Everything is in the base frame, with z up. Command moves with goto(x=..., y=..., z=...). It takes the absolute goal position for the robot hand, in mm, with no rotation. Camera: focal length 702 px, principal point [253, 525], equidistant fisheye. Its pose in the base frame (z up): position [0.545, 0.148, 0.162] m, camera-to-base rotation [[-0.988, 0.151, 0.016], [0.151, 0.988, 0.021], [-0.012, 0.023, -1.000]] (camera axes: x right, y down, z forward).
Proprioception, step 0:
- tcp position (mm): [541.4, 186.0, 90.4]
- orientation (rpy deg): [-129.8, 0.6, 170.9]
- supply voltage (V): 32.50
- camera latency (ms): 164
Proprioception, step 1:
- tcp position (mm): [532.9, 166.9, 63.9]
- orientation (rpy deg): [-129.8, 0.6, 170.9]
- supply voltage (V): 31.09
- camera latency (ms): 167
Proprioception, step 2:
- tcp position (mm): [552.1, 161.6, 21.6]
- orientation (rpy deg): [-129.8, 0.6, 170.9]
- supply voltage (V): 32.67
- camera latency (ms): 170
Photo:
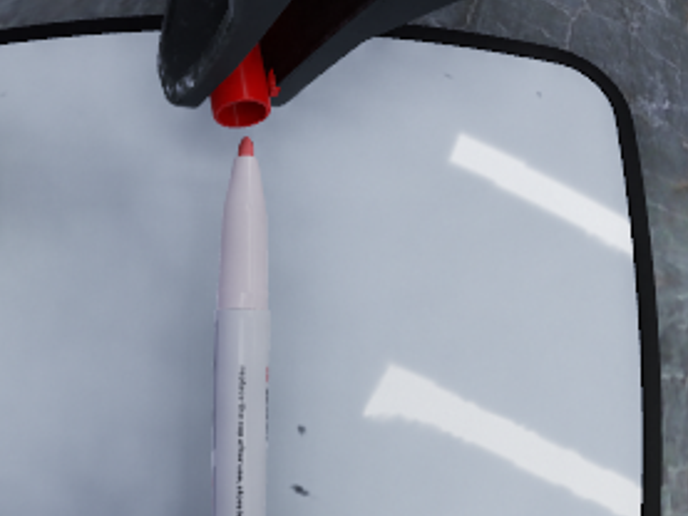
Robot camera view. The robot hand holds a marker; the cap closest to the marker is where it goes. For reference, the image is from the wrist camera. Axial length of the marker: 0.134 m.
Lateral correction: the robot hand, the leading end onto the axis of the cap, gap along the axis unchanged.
goto(x=552.3, y=161.6, z=24.4)

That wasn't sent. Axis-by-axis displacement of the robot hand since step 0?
[10.7, -24.4, -68.8]
